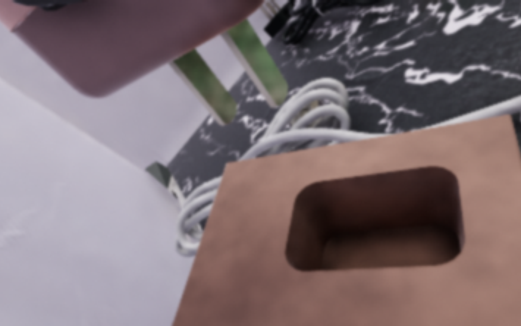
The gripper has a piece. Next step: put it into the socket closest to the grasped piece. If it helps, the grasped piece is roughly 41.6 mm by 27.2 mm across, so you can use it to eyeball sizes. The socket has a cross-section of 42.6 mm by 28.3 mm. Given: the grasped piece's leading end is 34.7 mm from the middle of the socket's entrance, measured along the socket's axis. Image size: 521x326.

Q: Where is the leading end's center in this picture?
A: [256, 110]

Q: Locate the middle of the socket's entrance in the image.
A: [368, 217]

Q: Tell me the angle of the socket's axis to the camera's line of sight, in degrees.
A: 37.2°

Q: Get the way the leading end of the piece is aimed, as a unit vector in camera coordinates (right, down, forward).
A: [0.49, 0.58, 0.66]

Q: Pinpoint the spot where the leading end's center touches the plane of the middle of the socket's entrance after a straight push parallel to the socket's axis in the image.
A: [316, 215]

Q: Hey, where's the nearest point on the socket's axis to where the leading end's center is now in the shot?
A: [326, 102]

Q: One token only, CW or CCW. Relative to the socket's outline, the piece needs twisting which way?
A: CCW

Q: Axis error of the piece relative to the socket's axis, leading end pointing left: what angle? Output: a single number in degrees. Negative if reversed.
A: -7.4

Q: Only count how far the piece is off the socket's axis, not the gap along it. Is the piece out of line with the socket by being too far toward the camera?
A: No

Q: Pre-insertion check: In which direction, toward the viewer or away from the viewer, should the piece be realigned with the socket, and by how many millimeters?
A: Toward the viewer, 8.0 mm

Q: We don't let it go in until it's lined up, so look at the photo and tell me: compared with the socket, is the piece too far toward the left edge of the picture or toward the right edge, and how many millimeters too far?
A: Toward the left edge, 11.9 mm

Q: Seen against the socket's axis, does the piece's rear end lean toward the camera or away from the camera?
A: Away

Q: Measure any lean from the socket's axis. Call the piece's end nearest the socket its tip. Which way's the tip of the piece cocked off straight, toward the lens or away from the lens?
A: Toward
